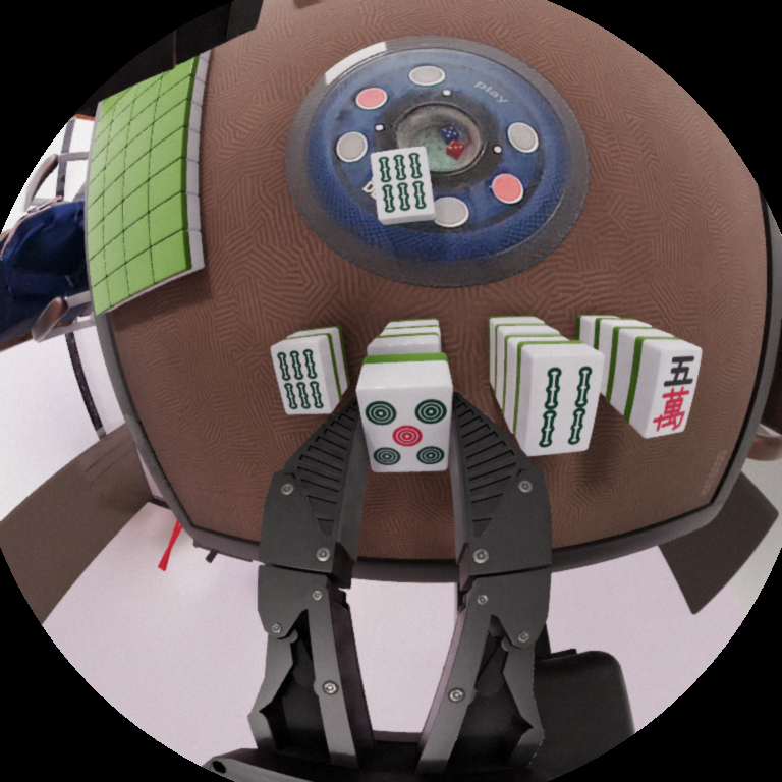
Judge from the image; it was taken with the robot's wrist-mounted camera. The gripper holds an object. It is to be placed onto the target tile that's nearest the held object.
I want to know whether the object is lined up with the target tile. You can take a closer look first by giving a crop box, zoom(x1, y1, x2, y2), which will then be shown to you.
zoom(320, 310, 480, 470)
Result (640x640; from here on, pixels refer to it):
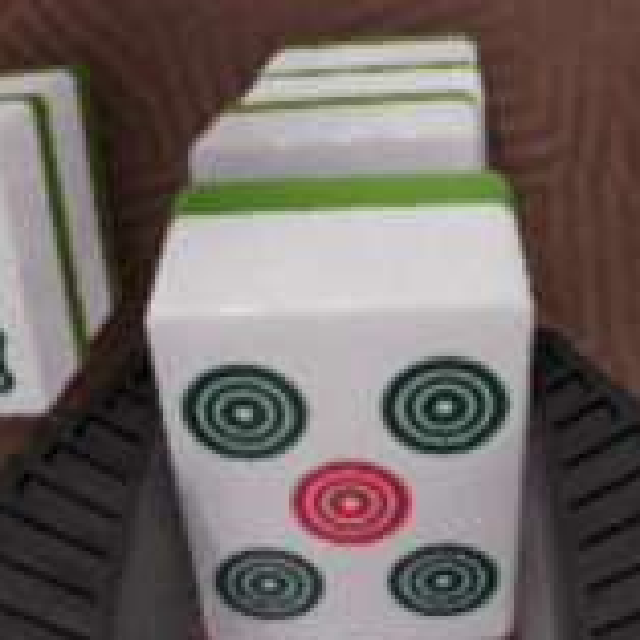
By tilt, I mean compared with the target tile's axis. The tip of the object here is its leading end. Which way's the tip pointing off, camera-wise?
Toward the camera.
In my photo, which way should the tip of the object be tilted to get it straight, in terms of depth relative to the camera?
Away from the camera
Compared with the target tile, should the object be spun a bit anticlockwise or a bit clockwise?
anticlockwise
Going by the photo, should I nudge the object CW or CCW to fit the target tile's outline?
Nudge it 2.2° CCW.
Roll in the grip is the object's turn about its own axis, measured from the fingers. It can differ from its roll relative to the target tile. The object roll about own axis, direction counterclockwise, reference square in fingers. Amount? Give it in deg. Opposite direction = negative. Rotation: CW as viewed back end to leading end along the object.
-0.4
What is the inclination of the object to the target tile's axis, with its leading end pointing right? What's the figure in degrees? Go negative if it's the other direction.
-6.8
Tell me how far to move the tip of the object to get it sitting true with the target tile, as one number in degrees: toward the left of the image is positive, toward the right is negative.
-6.8°
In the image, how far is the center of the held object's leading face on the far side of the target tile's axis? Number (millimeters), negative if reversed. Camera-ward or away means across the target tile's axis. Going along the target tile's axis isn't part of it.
-0.5
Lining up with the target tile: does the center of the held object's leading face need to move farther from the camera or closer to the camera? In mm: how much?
0.5 mm farther
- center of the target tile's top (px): [345, 326]
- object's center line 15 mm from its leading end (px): [351, 438]
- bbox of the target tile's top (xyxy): [182, 126, 493, 497]
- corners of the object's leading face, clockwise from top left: [175, 179], [508, 164], [497, 498], [227, 505]
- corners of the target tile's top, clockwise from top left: [182, 144], [479, 126], [493, 492], [230, 497]
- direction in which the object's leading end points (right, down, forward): [0.06, -0.59, 0.81]
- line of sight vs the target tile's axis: 23.4°
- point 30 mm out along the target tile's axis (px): [318, 439]
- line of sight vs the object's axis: 37.6°
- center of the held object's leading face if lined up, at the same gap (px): [338, 355]
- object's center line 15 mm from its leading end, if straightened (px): [340, 411]
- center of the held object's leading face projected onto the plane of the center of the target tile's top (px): [359, 325]
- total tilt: 14.0°
